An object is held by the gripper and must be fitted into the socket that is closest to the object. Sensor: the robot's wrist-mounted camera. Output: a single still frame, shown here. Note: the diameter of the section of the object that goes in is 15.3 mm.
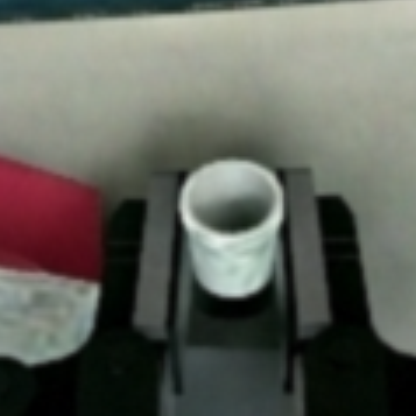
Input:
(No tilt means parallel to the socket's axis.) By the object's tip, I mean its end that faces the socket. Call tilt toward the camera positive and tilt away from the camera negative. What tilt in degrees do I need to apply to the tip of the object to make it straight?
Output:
+22°
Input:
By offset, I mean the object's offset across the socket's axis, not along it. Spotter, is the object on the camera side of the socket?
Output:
Yes
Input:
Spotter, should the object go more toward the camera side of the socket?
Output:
No
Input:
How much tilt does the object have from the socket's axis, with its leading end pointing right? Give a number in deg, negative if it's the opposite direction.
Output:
1
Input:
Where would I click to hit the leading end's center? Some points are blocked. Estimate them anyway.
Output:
(233, 267)
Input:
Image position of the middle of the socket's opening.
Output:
(232, 294)
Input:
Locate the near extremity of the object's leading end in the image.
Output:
(234, 301)
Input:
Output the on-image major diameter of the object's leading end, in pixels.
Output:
79
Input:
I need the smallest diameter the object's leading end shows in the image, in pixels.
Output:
64
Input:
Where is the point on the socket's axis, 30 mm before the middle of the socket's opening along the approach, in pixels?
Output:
(231, 162)
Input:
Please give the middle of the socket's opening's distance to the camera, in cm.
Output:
17.8 cm
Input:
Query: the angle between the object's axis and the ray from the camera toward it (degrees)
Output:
33
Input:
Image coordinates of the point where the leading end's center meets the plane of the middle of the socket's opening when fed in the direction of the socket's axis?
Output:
(234, 310)
